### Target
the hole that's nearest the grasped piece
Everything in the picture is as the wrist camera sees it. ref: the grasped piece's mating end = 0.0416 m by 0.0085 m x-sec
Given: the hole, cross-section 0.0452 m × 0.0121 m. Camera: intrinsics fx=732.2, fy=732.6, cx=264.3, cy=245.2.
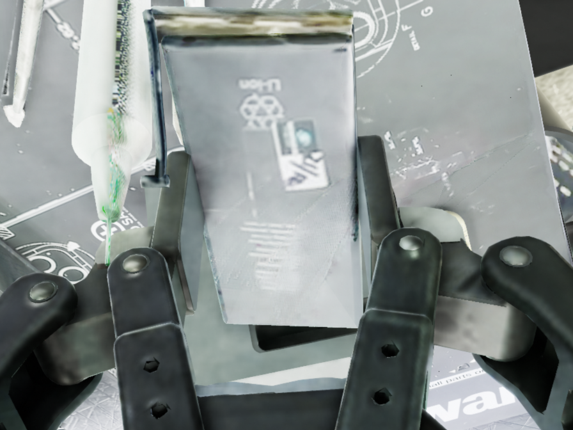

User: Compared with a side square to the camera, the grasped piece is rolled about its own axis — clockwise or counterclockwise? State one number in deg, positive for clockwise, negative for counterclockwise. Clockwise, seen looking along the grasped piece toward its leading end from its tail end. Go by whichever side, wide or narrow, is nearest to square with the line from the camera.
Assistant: +10

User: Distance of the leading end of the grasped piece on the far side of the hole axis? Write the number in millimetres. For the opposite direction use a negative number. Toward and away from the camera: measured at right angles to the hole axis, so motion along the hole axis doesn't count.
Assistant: -10.7

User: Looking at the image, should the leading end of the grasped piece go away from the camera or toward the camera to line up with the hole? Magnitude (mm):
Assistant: Away, 10.7 mm

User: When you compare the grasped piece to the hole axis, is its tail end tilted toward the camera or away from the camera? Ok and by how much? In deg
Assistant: Away, 8°

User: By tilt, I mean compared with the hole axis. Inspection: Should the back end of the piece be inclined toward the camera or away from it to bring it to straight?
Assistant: The back end should be inclined 8° toward the camera.

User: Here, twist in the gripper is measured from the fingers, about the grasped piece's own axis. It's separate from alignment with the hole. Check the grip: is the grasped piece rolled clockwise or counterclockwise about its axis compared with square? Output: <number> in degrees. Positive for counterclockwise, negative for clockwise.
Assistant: -6

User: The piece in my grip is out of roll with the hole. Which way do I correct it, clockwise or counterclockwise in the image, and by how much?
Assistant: Counterclockwise, by 16°.

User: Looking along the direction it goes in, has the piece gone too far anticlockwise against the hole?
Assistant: No
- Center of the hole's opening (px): x=323, y=322
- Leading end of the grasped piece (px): x=293, y=318
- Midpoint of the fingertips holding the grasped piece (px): x=277, y=170
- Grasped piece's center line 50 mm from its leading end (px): x=278, y=190
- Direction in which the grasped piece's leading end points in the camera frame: [0.10, 0.72, 0.69]
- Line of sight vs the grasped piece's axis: 40°
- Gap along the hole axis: 21.2 mm
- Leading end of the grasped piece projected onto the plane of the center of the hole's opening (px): x=297, y=353
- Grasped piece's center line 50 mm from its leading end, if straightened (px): x=279, y=209
